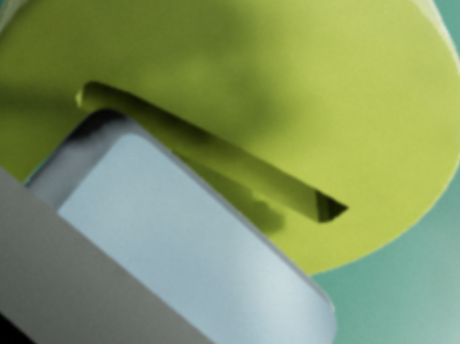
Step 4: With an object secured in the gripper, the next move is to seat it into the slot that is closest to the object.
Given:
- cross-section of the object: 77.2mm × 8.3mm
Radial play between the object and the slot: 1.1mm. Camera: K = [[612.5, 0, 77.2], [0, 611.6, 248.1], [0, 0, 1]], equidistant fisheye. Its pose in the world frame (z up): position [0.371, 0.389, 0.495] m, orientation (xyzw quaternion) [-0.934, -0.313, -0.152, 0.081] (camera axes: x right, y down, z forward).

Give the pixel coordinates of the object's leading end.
[225, 209]
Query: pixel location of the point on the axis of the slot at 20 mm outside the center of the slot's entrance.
[224, 223]
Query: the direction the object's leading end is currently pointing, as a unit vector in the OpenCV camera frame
[0.52, -0.67, 0.53]
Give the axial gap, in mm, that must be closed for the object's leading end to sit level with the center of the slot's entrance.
14.8 mm
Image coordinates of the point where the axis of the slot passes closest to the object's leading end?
[224, 204]
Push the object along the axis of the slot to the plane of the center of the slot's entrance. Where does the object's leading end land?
[225, 162]
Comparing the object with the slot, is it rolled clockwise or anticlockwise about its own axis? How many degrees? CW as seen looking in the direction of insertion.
Anticlockwise, 1°
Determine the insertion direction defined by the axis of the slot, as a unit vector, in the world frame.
[-0.27, 0.87, -0.42]
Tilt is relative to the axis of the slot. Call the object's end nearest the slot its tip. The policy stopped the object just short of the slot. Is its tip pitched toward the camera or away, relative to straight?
Its tip is pitched away from the camera.
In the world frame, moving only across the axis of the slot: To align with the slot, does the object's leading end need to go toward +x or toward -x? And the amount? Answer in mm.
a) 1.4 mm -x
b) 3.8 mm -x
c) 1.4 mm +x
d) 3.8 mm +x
a
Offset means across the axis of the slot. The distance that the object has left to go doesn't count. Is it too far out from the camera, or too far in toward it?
Too far out from the camera, 1.7 mm.
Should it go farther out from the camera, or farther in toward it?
Farther in toward the camera, 1.7 mm.
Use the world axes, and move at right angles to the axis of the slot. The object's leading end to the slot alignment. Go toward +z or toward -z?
+z
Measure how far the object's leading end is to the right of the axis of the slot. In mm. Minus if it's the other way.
0.3
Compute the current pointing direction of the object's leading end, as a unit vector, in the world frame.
[0.11, 0.95, -0.29]
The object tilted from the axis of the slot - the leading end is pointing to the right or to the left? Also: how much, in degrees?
Right, 22°
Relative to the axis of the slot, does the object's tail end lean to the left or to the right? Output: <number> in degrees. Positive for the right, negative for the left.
-22
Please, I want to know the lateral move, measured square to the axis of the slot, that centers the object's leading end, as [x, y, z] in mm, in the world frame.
[-1.4, 0.1, 1.1]
